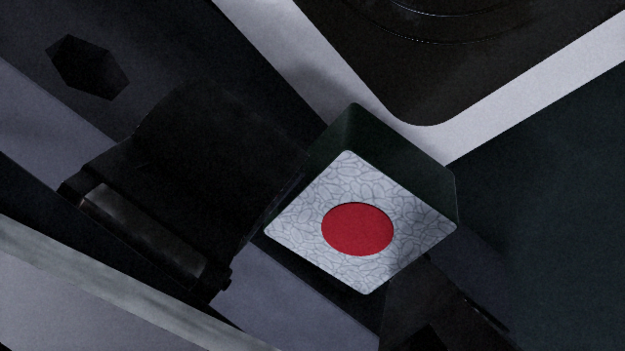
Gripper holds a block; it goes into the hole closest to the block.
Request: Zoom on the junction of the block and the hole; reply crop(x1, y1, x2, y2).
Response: crop(130, 31, 450, 351)
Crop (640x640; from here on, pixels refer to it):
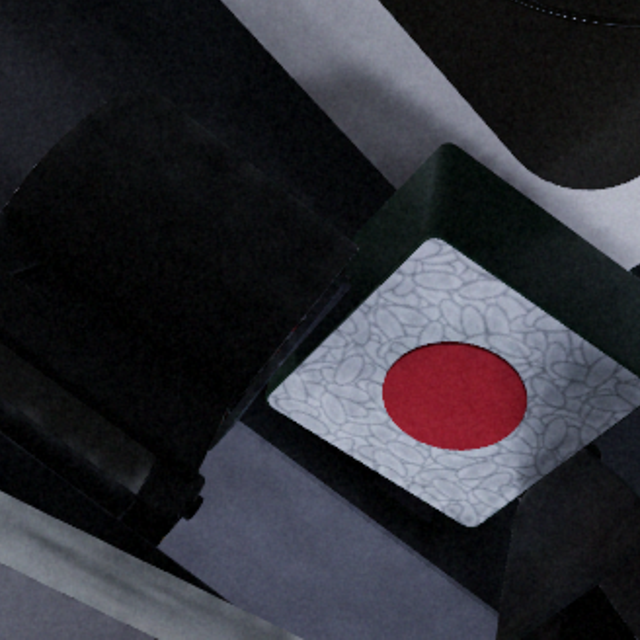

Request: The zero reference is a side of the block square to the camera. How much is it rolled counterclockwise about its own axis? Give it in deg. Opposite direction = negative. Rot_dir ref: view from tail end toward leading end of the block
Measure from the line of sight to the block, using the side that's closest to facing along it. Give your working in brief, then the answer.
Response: Across its leading end, its midline runs from (274, 350) to (476, 478)
Square to the camera, that would run from (295, 321) to (463, 512)
So it's rolled about 26° counterclockwise
=> 26

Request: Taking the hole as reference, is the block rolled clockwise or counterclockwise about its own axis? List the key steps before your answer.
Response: Across its leading end, its midline runs from (274, 350) to (476, 478)
Matched to the hole, that would run from (276, 344) to (475, 483)
So it's rolled about 4° counterclockwise
=> counterclockwise

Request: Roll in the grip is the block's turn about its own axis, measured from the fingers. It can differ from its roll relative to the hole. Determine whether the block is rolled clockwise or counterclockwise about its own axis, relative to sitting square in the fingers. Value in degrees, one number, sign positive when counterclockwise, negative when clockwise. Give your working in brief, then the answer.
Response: Across its leading end, its midline runs from (274, 350) to (476, 478)
Square in the fingers, that would run from (280, 336) to (473, 493)
So it's rolled about 10° counterclockwise
=> 10

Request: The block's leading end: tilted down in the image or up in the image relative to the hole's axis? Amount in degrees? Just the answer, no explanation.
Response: down, 2°

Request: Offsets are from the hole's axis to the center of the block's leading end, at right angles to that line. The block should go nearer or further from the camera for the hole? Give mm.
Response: Further, 2.9 mm.

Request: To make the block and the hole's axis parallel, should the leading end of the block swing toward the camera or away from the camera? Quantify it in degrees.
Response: toward, 3°

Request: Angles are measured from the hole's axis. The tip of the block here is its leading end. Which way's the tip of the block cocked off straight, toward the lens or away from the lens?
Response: Away
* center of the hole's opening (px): (346, 400)
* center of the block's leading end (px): (378, 416)
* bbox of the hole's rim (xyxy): [227, 281, 447, 527]
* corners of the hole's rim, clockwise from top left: (266, 281), (447, 423), (430, 527), (227, 374)
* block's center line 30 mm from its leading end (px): (517, 293)
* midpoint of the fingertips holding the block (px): (431, 392)
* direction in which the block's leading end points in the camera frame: [-0.59, 0.59, 0.56]
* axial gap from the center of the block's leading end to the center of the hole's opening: 4.7 mm
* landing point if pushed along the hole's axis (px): (357, 432)
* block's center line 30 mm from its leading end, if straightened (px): (528, 296)
